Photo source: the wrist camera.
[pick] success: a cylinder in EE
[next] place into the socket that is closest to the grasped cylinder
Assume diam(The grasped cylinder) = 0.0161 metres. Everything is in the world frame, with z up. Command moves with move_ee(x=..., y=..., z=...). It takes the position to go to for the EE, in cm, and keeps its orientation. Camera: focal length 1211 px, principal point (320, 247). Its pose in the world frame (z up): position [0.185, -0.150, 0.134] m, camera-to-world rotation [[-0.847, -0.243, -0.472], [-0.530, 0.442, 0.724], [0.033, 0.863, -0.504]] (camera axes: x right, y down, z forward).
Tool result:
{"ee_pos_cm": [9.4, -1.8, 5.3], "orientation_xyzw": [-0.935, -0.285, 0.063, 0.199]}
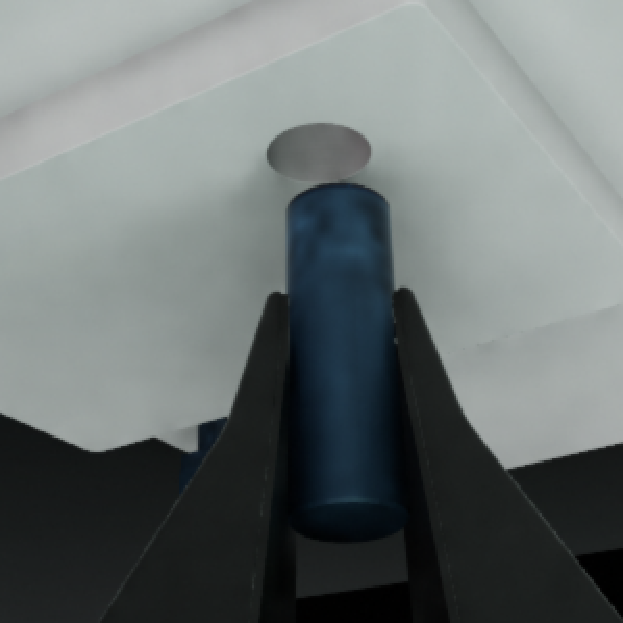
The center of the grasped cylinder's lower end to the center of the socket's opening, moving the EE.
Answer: move_ee(x=9.2, y=-1.1, z=3.7)
